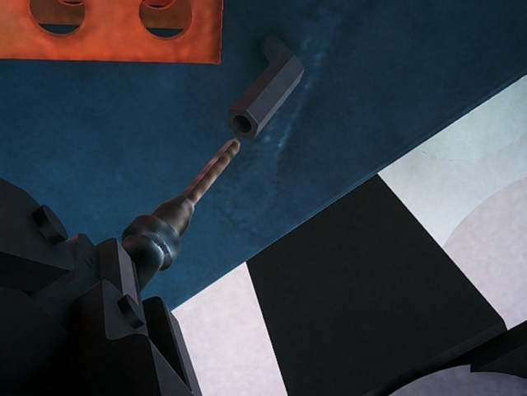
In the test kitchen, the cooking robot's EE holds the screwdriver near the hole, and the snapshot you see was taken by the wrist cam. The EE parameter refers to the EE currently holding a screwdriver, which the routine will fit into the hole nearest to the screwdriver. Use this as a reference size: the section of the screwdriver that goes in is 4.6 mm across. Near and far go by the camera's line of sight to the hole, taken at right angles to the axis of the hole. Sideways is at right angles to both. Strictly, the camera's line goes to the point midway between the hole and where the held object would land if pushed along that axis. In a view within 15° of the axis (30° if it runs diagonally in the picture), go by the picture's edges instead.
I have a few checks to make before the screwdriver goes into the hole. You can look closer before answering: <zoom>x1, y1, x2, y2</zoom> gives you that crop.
<zoom>170, 80, 300, 210</zoom>
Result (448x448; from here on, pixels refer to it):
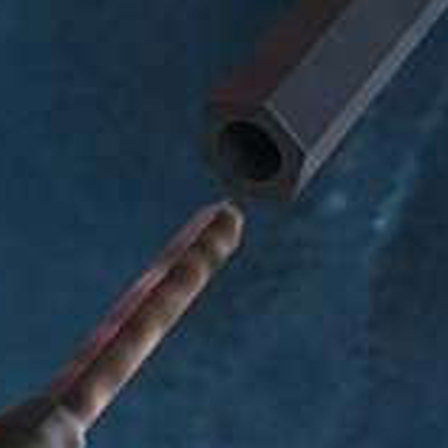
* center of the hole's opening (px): (249, 151)
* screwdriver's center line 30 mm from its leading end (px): (74, 398)
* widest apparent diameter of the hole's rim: 72 px
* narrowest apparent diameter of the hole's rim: 50 px
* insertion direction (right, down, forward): [0.43, -0.62, 0.65]
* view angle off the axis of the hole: 44.9 degrees
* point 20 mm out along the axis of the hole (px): (144, 275)
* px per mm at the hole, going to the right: 10.7
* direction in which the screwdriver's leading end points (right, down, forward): [0.39, -0.57, 0.73]
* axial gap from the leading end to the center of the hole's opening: 10.7 mm
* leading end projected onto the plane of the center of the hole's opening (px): (288, 142)
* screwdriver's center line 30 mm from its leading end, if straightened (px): (59, 418)
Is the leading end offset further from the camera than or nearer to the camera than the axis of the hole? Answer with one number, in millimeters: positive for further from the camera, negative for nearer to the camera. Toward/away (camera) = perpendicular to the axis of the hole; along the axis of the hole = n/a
-4.2
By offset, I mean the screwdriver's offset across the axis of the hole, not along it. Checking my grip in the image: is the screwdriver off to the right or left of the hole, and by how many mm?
Right, 2.2 mm
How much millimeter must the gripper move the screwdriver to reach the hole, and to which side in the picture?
2.2 mm to the left
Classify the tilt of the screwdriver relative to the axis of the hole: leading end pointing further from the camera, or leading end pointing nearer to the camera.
further
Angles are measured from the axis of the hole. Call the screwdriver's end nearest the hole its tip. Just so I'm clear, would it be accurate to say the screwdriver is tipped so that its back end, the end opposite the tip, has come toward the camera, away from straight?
Yes
